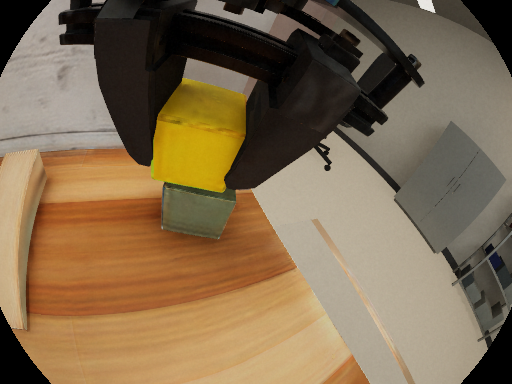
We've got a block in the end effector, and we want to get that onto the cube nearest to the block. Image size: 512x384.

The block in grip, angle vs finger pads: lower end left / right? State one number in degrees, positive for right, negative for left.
0
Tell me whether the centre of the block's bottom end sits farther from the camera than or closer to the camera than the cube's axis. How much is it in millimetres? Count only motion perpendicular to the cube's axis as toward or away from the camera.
0 mm
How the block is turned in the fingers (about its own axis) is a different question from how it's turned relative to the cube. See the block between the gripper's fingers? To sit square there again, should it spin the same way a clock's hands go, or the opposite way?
It should spin the same way as a clock's hands, by 2°.
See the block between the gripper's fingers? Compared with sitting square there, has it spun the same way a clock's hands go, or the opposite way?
It has spun the opposite way to a clock's hands, by 2°.
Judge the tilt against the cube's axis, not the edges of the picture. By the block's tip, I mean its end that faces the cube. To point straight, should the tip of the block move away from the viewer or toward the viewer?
toward
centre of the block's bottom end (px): (192, 160)
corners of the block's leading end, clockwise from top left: (167, 132), (226, 145), (223, 194), (150, 180)
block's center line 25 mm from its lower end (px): (205, 110)
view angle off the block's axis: 44 deg
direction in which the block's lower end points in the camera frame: [-0.40, 0.55, 0.73]
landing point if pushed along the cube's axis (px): (190, 168)
